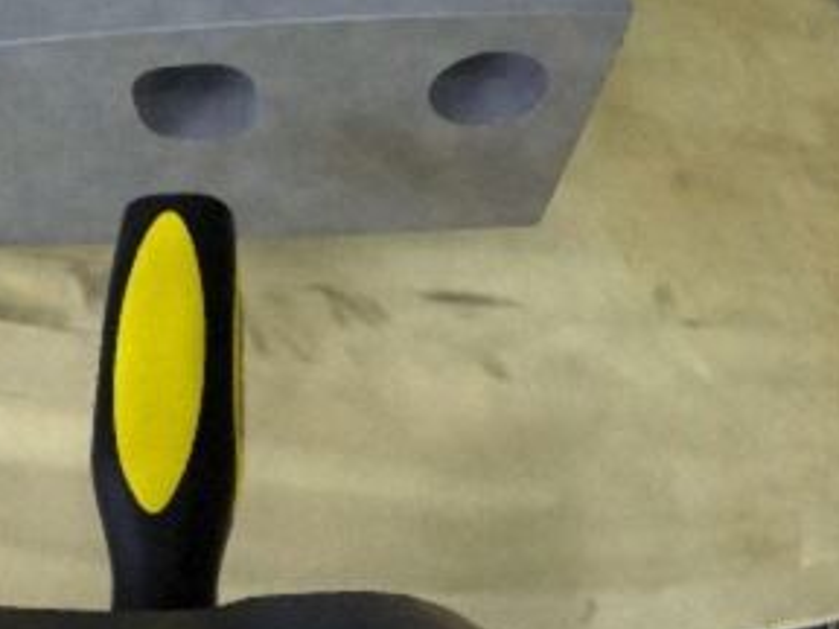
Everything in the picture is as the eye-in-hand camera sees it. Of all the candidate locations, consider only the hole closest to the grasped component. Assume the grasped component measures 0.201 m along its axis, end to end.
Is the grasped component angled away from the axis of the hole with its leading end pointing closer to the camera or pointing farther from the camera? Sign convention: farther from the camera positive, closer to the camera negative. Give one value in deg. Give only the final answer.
0
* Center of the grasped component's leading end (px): (181, 210)
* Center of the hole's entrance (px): (196, 104)
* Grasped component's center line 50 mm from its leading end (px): (169, 455)
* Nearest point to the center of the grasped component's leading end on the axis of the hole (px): (191, 217)
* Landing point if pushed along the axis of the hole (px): (188, 96)
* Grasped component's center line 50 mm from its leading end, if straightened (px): (170, 456)
